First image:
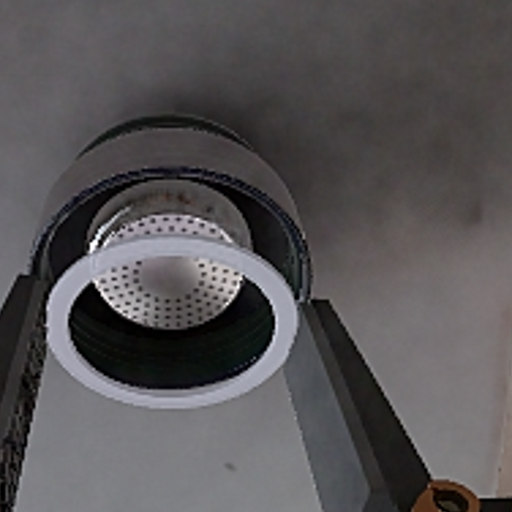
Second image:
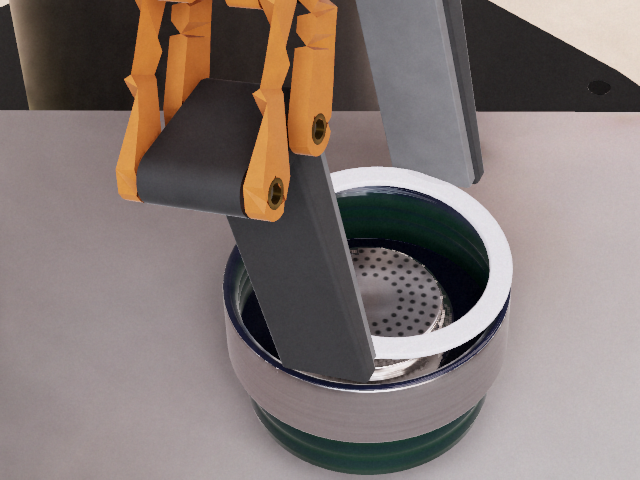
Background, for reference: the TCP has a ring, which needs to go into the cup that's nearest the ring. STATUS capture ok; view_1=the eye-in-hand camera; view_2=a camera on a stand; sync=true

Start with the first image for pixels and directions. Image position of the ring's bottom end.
(171, 328)
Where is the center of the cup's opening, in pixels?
(170, 293)
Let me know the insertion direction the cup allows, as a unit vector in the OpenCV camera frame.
[0.02, -0.56, 0.83]
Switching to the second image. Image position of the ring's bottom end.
(386, 261)
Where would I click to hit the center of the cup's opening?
(366, 279)
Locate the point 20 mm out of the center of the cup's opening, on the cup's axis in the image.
(366, 218)
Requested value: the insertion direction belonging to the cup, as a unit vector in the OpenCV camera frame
[0.02, 0.71, 0.70]
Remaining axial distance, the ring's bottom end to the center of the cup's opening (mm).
7.3 mm
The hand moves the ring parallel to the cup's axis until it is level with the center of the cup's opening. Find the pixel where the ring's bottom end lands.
(386, 282)
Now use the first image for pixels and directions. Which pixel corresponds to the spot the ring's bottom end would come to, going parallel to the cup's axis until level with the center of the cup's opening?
(171, 308)
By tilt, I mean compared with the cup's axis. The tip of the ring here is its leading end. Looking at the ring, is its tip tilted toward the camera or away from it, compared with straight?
toward
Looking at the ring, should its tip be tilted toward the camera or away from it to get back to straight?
away
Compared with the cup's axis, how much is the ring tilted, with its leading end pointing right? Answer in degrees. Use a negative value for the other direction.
1
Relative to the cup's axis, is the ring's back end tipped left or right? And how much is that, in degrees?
left, 1°
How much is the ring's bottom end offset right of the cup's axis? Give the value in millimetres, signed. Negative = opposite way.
0.1
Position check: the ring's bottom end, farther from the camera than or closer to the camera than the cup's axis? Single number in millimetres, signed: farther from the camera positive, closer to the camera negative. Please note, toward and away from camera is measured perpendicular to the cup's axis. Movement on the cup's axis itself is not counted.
4.7
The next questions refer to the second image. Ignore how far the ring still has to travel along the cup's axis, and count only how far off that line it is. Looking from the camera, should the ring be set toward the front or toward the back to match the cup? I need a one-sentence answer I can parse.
It should be set toward the back.
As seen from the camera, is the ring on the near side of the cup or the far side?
near
